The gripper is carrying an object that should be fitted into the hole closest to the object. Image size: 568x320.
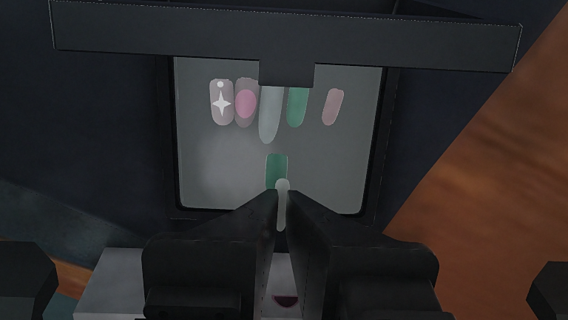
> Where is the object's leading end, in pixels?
(280, 231)
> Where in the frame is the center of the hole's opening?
(286, 301)
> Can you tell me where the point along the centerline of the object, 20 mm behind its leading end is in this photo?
(282, 183)
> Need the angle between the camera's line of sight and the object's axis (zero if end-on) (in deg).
70 degrees
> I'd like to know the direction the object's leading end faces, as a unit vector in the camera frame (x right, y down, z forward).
[-0.05, 0.98, 0.20]
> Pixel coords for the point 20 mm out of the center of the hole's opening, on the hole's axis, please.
(289, 265)
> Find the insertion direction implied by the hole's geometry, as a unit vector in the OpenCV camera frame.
[-0.06, 0.89, 0.46]
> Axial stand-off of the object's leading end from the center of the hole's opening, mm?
33.1 mm
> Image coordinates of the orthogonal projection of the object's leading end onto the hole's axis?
(291, 239)
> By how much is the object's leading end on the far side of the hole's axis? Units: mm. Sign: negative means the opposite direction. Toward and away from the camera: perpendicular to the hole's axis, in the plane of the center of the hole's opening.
4.7
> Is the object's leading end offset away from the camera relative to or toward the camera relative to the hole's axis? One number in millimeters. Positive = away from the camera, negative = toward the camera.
4.7
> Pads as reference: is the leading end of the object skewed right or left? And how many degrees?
0 degrees
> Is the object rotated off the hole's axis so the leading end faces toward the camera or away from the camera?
toward
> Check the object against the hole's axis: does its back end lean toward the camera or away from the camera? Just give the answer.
away
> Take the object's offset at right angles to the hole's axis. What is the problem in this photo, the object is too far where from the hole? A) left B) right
A
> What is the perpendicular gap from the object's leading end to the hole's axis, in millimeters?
6.7 mm
